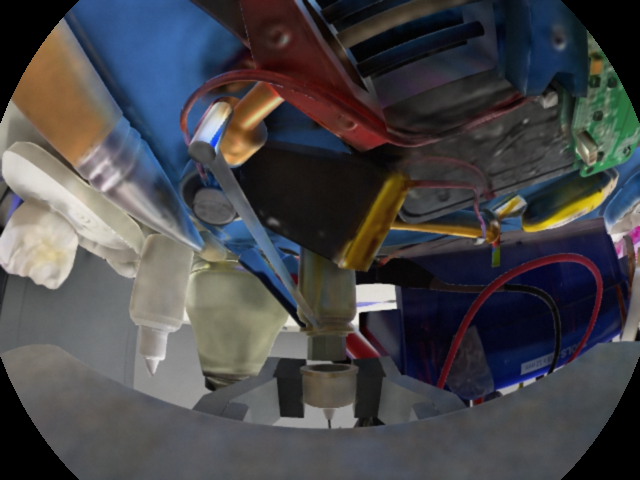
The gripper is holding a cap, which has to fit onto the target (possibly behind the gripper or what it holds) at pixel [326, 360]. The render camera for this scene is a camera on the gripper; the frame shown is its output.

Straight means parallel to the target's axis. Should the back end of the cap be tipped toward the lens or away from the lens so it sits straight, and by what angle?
Toward the lens, 5°
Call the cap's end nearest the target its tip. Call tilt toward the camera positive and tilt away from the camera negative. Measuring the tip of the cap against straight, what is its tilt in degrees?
+5°
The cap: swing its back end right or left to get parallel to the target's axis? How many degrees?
0°
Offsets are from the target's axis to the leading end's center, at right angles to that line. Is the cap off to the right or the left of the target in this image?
The right
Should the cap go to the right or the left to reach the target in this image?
The left
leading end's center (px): (329, 367)
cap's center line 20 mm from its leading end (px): (329, 420)
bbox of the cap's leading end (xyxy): [300, 363, 358, 373]
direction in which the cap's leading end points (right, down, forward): [0.00, -0.93, 0.37]
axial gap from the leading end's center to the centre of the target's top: 2.5 mm
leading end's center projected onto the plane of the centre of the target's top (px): (329, 360)
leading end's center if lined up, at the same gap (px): (326, 366)
